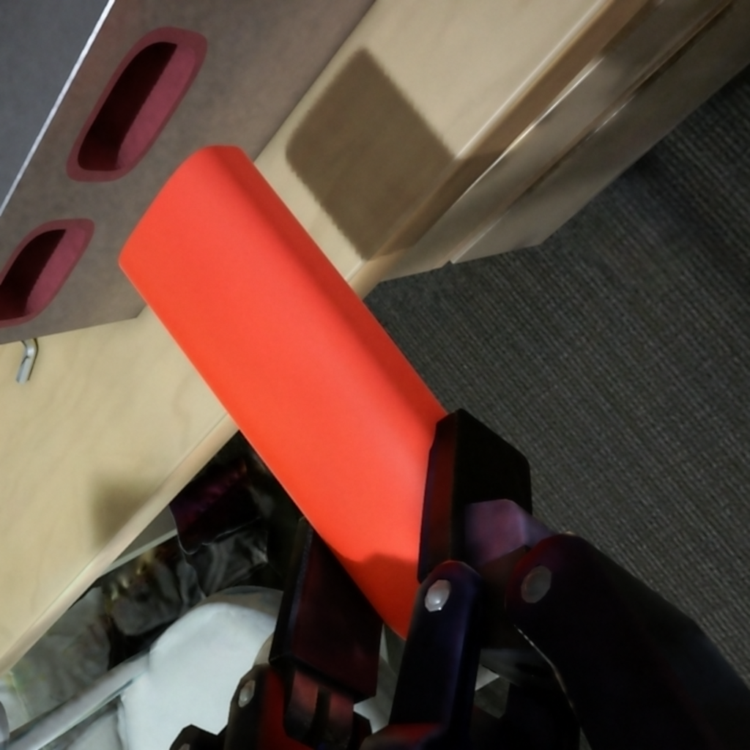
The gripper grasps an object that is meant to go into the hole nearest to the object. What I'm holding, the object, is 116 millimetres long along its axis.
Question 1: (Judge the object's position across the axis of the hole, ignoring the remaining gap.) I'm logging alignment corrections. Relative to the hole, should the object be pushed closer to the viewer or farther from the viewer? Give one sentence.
It should be pushed farther from the viewer.

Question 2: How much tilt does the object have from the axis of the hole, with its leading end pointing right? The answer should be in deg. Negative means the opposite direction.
-0.9

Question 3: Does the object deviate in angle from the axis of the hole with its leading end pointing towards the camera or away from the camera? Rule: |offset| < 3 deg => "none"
none
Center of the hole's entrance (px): (135, 111)
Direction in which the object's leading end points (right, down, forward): [-0.61, -0.78, 0.14]
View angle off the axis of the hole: 55.7 deg
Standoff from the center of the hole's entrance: 31.6 mm
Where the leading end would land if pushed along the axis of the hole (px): (103, 106)
